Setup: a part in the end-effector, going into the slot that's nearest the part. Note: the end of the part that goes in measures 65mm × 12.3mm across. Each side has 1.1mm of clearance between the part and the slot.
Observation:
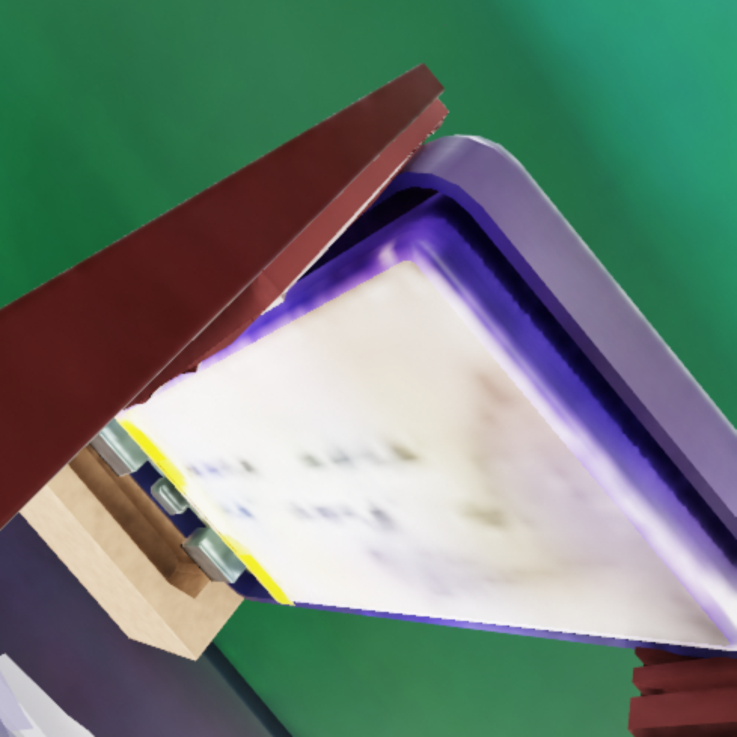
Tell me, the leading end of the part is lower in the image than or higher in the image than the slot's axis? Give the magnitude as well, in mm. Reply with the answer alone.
0 mm
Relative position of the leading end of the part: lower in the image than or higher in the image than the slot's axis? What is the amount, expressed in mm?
0 mm
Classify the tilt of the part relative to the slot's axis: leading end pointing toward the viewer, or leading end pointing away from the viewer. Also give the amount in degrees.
4° away
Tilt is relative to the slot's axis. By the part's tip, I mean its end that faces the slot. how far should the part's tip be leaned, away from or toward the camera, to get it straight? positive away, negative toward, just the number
-4°
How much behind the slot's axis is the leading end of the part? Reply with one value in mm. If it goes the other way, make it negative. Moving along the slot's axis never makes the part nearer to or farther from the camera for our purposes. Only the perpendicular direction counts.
0
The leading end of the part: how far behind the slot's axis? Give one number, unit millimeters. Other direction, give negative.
0
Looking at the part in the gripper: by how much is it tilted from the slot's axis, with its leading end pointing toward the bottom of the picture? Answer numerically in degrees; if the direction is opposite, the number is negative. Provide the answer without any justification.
2
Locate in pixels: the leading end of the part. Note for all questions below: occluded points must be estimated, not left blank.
(164, 494)
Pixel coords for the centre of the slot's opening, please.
(131, 498)
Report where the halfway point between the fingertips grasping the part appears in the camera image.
(556, 372)
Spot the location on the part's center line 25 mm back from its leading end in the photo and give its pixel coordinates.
(202, 487)
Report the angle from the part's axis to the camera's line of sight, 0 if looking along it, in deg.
20
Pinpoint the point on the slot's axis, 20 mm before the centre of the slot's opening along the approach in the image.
(159, 495)
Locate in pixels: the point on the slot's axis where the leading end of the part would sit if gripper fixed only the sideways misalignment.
(166, 495)
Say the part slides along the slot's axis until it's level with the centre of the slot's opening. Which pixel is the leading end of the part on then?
(129, 497)
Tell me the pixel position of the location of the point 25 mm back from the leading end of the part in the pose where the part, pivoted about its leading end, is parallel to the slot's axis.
(209, 490)
